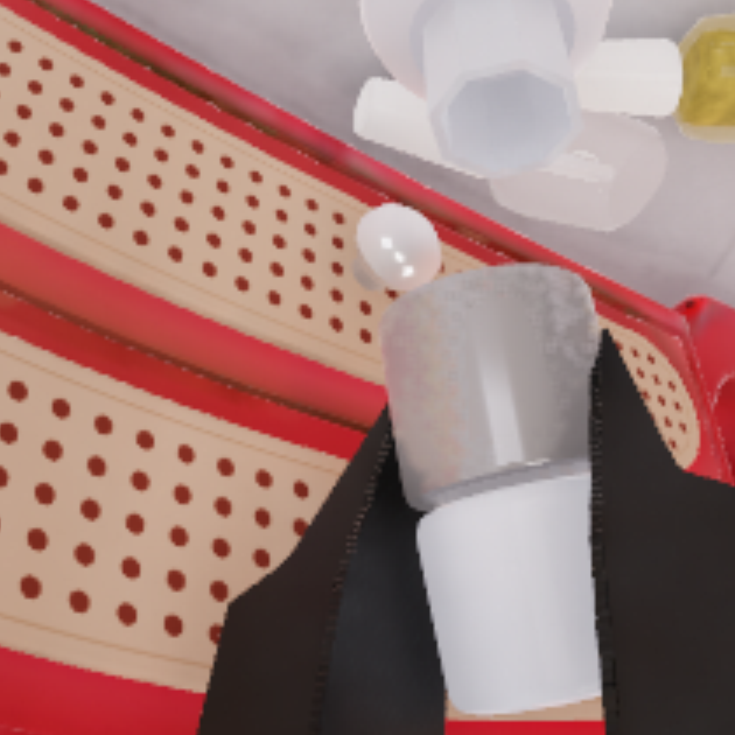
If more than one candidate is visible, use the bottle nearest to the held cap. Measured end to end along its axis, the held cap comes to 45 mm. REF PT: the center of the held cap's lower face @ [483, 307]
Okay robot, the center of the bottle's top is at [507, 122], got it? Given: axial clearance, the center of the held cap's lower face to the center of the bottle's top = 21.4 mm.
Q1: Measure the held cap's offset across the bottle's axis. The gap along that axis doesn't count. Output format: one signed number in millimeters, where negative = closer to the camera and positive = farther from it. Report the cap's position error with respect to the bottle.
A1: 9.0
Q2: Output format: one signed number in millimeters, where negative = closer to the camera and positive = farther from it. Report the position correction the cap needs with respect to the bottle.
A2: -9.0
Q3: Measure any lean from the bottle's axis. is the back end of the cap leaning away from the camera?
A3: yes
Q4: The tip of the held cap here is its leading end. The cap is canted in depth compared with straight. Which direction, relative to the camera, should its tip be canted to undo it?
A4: Away from the camera
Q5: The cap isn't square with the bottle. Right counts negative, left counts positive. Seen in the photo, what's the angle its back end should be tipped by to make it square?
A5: 4°
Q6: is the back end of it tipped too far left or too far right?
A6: right
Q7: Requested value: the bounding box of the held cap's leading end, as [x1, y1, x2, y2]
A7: [377, 259, 587, 346]
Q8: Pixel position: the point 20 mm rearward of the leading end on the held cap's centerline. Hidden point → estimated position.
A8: [518, 472]
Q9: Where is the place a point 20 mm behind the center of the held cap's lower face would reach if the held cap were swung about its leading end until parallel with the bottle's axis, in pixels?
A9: [502, 460]
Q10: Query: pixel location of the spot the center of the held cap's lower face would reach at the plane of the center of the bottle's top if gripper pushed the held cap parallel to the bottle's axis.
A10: [468, 178]
